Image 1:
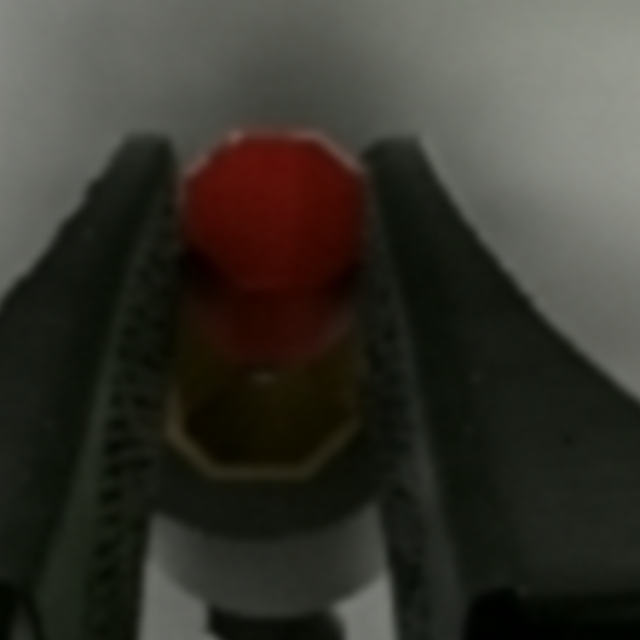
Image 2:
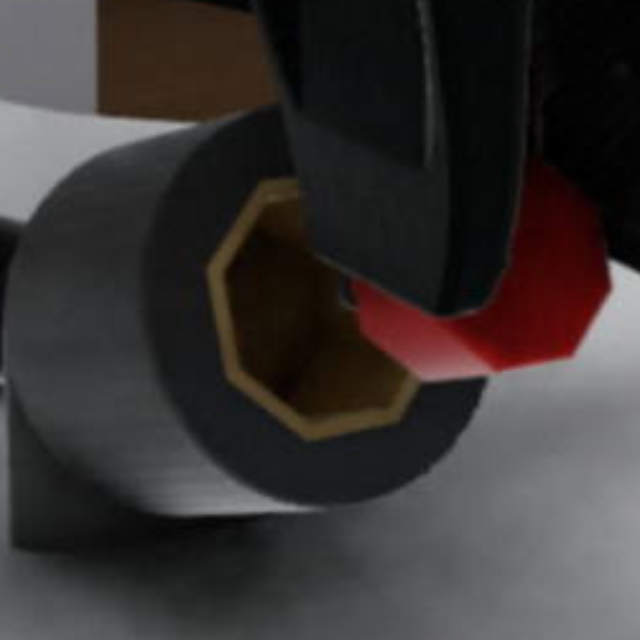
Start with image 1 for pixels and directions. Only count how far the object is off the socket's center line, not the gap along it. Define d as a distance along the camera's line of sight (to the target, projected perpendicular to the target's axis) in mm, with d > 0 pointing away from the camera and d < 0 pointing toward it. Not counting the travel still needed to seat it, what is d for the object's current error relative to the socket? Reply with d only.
-0.8

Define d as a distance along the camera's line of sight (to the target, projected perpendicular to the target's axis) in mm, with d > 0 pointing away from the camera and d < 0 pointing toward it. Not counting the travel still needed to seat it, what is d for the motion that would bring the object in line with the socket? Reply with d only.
0.8

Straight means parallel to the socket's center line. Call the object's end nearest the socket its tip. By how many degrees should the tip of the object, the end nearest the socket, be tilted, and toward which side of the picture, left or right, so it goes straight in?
6° to the right

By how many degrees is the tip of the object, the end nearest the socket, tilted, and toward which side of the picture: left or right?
6° to the left

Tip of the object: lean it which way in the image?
Right
